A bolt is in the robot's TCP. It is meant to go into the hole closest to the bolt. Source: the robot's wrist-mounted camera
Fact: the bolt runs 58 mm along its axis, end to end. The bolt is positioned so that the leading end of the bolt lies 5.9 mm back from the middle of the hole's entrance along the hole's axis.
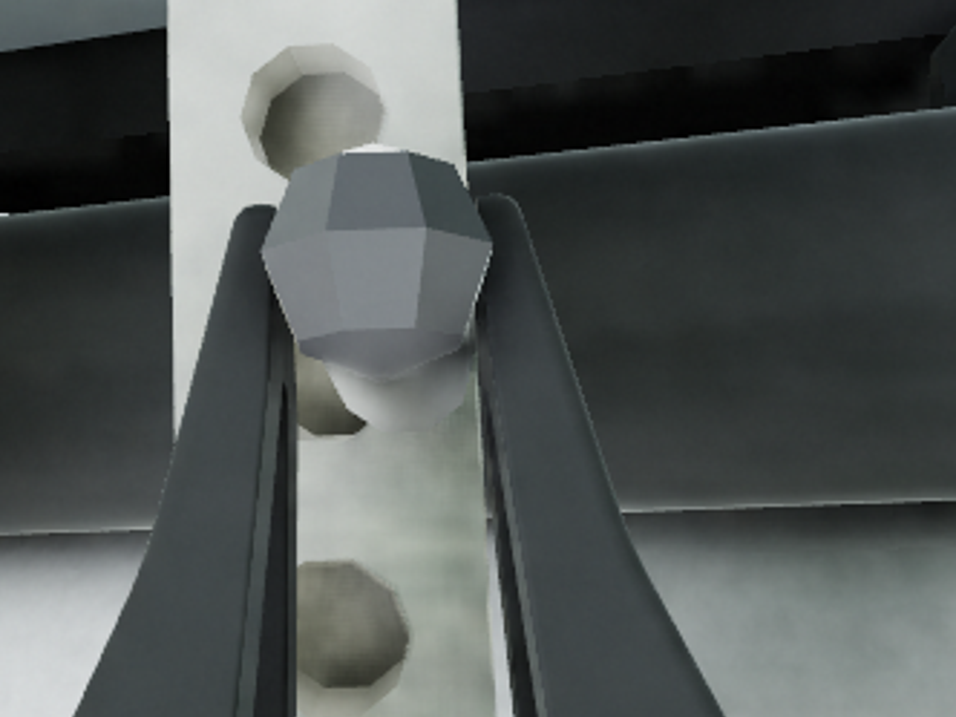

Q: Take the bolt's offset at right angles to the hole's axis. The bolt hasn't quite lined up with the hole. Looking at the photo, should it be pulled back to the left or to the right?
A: It should be pulled back to the left.

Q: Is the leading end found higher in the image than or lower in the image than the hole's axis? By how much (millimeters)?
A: 0.2 mm higher

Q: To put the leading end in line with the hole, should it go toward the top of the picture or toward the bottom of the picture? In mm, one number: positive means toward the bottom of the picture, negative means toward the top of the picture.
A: 0.2

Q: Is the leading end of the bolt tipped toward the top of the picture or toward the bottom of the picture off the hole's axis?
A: down

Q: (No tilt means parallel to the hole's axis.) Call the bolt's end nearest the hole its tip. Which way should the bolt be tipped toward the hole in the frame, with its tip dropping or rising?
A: rising
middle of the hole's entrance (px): [321, 366]
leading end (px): [402, 363]
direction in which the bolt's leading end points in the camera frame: [0.07, 0.35, 0.94]
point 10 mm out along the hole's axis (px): [313, 365]
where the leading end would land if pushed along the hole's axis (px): [405, 364]
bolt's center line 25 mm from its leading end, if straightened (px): [391, 360]
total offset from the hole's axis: 9.8 mm
